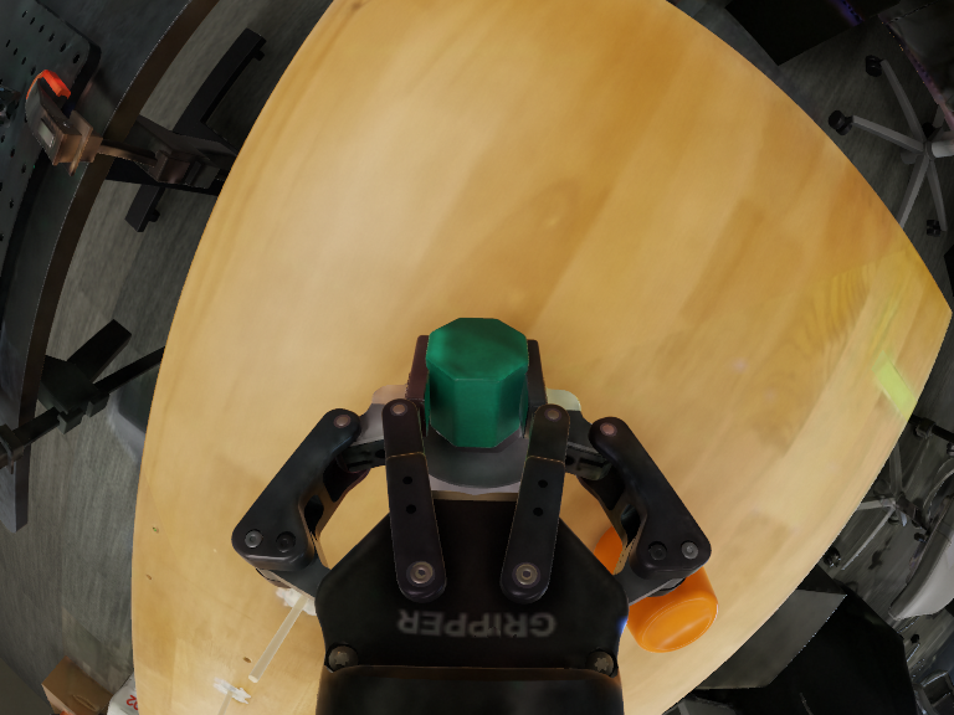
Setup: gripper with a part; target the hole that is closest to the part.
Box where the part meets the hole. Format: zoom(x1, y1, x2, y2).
zoom(400, 340, 570, 510)
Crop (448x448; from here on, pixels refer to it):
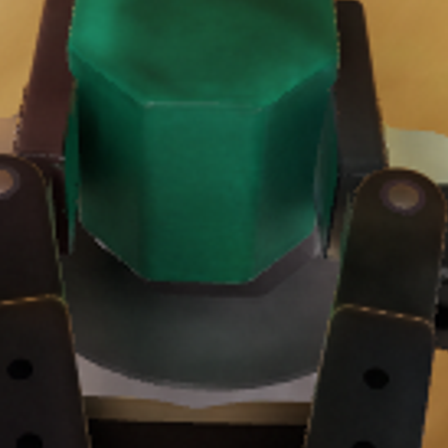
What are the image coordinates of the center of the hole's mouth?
(212, 205)
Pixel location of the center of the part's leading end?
(198, 194)
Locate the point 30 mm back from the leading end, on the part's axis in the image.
(203, 54)
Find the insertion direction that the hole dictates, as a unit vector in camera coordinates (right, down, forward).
[-0.02, 0.78, 0.63]
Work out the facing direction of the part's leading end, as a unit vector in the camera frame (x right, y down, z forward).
[-0.03, 0.77, 0.64]
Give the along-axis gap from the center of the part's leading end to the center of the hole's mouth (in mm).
4 mm
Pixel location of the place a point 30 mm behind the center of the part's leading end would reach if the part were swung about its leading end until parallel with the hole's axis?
(201, 52)
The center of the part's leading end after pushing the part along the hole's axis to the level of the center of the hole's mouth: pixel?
(198, 211)
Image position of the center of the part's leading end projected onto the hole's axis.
(213, 188)
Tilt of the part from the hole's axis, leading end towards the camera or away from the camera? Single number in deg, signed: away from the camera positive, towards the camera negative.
1
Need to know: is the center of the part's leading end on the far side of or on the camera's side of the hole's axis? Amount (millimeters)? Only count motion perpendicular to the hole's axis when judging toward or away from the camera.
camera's side, 1 mm
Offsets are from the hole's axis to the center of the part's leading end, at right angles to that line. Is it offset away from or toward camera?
Toward
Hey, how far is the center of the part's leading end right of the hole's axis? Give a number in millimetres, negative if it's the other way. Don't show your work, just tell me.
-2
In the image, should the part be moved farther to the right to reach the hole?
Yes
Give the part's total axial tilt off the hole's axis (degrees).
1°
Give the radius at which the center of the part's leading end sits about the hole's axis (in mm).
3 mm
